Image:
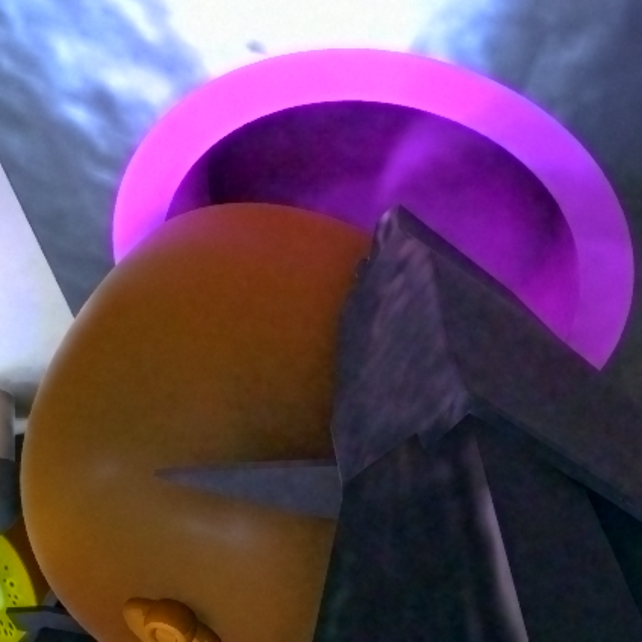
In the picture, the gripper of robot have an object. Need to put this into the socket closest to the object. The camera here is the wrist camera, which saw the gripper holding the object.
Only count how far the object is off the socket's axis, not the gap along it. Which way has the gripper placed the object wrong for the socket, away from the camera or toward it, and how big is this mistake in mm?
Away from the camera, 9.1 mm.

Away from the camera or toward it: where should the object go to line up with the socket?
Toward it
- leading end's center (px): [293, 363]

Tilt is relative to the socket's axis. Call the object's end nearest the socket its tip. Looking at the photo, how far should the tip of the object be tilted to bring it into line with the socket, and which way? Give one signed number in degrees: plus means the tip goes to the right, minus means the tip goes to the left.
-7°

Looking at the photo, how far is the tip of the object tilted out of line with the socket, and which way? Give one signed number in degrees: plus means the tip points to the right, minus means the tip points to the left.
7°

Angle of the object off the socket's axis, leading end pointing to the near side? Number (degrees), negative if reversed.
-1
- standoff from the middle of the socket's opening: 5.7 mm
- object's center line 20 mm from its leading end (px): [229, 504]
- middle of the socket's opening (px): [366, 285]
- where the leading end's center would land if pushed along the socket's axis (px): [301, 331]
